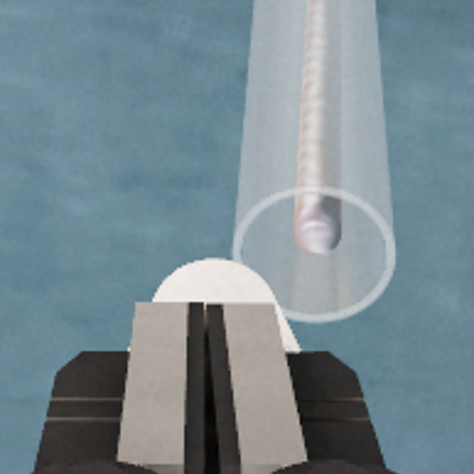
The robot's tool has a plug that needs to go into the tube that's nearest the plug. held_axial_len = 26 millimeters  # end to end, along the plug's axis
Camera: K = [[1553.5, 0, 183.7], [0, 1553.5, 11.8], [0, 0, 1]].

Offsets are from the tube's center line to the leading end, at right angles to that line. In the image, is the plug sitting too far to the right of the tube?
No
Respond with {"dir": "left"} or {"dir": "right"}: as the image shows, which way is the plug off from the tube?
{"dir": "left"}
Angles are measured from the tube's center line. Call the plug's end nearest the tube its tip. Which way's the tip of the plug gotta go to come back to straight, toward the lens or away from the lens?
Toward
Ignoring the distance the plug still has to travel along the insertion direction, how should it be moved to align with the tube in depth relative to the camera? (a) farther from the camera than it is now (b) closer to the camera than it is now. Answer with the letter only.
a
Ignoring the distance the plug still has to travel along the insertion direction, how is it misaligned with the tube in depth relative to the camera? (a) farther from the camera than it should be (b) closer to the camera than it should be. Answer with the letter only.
b
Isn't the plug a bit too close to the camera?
Yes
